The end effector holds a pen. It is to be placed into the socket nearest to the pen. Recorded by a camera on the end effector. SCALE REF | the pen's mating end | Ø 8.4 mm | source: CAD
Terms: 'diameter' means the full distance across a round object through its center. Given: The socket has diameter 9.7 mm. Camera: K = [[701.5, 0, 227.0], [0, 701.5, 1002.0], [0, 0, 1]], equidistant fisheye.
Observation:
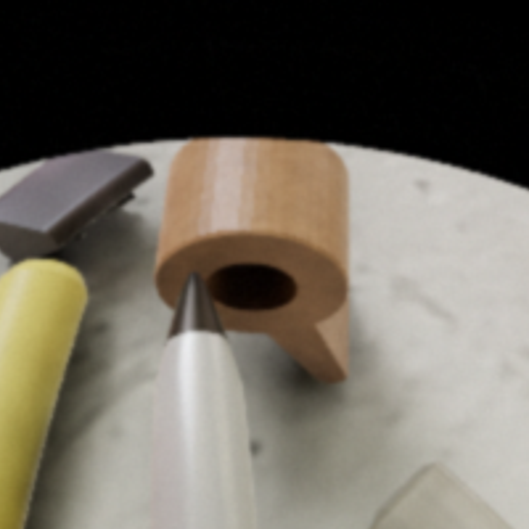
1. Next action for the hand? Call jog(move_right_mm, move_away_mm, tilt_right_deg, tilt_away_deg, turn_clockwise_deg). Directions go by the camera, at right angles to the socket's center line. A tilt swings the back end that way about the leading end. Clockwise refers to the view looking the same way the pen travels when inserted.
jog(6.0, 4.6, -5, -5, 0)
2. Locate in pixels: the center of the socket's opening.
[251, 288]
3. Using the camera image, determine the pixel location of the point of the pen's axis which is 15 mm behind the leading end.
[198, 386]
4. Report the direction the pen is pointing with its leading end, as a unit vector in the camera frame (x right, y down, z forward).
[-0.03, -0.90, -0.43]
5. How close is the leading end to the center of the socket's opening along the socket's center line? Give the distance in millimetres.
2 mm
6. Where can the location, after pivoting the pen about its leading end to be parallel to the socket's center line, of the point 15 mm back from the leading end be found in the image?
[183, 381]
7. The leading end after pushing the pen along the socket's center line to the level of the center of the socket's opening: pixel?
[195, 261]
